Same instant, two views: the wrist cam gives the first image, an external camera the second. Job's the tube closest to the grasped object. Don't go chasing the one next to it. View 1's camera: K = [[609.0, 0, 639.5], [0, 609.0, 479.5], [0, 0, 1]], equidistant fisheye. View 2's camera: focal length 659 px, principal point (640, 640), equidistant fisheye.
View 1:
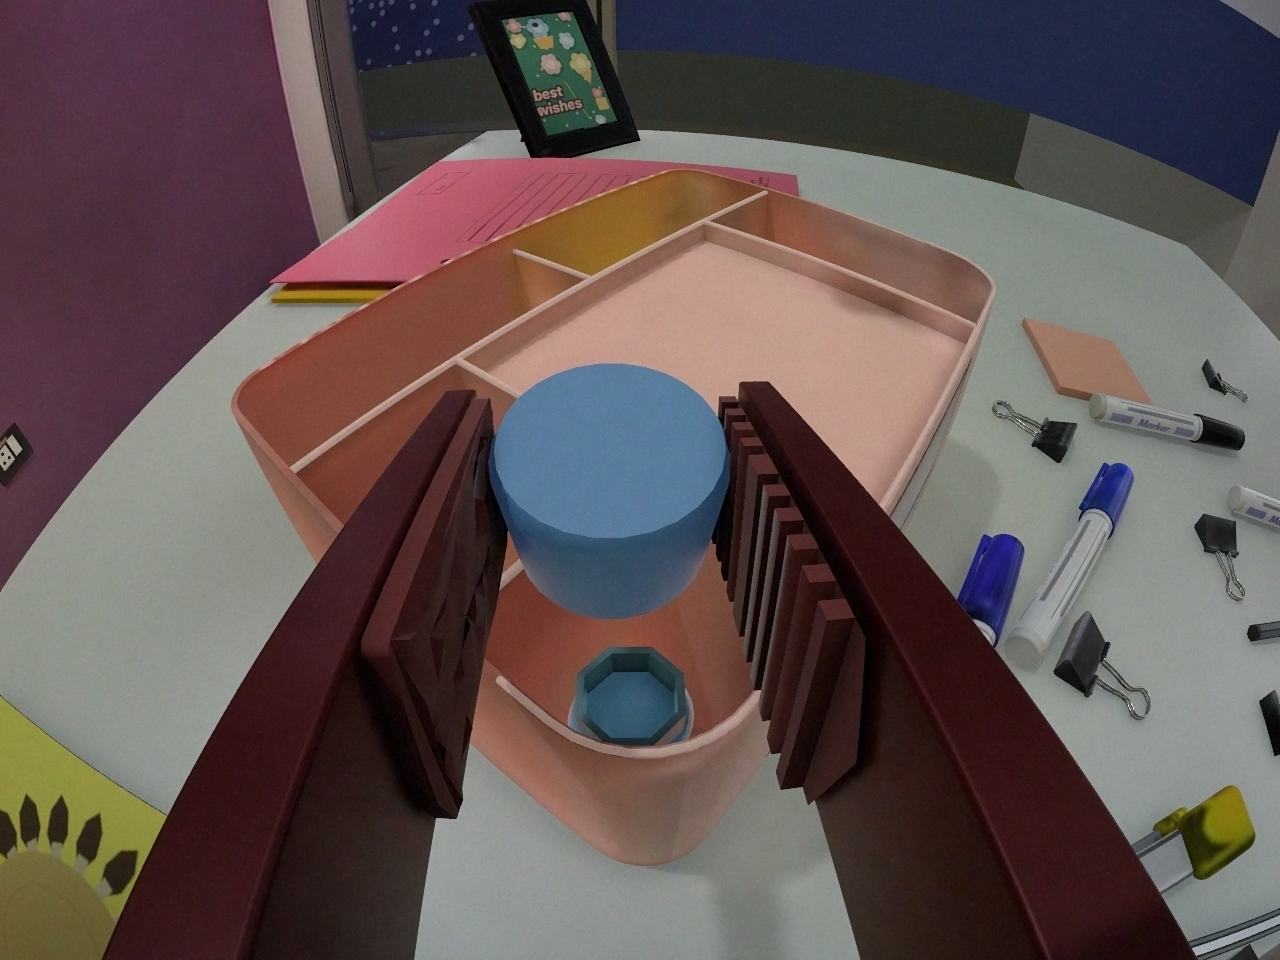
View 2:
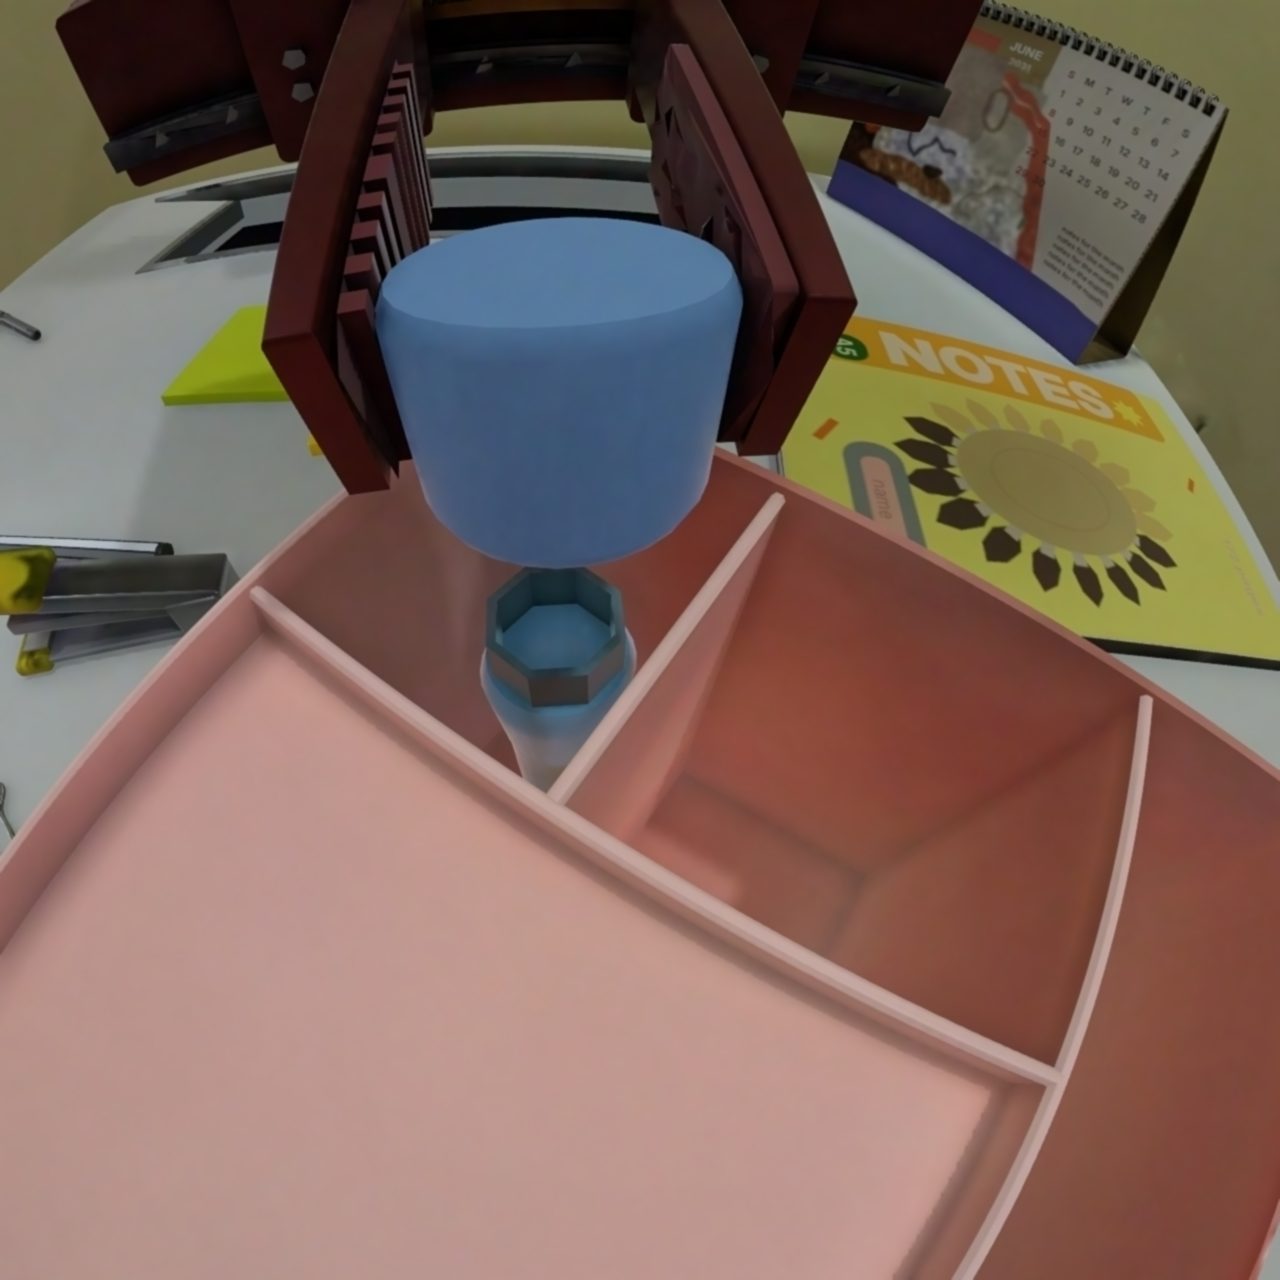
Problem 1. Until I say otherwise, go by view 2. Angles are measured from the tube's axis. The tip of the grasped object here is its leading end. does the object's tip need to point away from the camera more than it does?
yes
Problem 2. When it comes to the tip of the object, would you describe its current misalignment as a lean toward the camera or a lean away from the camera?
Toward
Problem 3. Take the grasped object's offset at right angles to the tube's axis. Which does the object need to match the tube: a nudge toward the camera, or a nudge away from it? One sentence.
It needs a nudge away from the camera.
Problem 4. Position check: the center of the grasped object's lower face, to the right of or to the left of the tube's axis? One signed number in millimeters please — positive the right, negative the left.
2.1
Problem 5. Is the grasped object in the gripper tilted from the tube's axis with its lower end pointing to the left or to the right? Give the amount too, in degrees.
right, 1 degree
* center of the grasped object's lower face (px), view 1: (612, 540)
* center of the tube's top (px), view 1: (630, 694)
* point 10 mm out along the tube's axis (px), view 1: (629, 669)
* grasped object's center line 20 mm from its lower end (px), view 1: (609, 445)
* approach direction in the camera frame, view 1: [0.00, 0.69, 0.72]
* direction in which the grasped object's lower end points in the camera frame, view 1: [-0.02, 0.62, 0.79]
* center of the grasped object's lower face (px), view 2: (566, 477)
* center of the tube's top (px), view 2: (554, 617)
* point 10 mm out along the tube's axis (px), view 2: (551, 572)
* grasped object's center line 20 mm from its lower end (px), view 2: (556, 271)
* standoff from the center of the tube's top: 33.9 mm
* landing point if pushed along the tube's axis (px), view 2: (572, 666)
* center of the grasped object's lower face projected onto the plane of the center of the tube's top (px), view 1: (618, 653)
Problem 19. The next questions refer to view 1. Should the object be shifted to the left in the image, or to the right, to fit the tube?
It should be shifted to the right.
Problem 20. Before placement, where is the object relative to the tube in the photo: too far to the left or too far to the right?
It's too far to the left.
